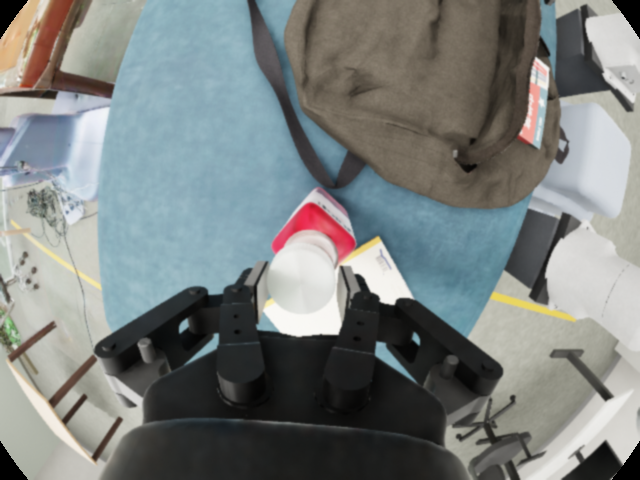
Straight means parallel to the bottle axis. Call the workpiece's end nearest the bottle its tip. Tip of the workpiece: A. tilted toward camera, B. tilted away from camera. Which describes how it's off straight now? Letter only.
B
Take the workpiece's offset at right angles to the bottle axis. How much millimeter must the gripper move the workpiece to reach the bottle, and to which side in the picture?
2.6 mm to the right
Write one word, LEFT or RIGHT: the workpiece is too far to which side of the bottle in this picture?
LEFT
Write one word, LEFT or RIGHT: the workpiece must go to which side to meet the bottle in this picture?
RIGHT
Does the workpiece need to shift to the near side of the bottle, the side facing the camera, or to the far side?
near
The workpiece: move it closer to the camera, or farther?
Closer
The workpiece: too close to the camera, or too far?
Too far
